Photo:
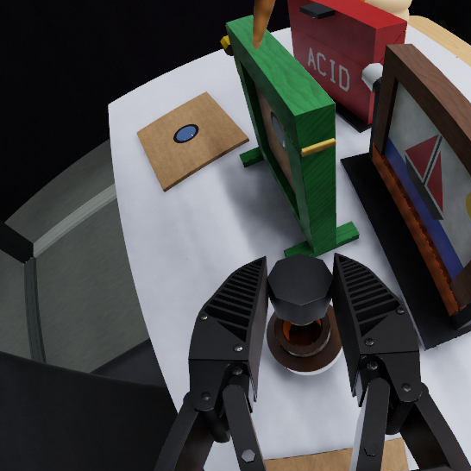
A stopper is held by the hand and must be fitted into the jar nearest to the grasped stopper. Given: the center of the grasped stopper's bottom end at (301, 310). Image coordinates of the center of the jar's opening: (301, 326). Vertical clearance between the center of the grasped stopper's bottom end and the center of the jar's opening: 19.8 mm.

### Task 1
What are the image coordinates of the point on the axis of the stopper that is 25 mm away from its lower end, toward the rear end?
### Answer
(300, 282)

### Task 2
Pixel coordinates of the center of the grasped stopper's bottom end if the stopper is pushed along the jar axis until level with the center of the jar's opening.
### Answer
(304, 319)

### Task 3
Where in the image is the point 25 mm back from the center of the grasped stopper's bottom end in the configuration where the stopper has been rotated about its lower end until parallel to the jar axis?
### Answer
(295, 296)

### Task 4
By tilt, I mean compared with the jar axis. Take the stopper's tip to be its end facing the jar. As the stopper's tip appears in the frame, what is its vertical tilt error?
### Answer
Tip tilted down

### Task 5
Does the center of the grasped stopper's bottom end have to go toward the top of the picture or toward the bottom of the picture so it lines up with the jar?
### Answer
Down

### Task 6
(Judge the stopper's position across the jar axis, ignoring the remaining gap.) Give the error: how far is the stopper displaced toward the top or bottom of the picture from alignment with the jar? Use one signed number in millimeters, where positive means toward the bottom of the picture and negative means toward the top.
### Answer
-4.0 mm

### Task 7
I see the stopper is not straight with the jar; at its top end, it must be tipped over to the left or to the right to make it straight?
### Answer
It must be tipped to the left.

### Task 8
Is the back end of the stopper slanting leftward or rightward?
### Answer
It slants rightward.
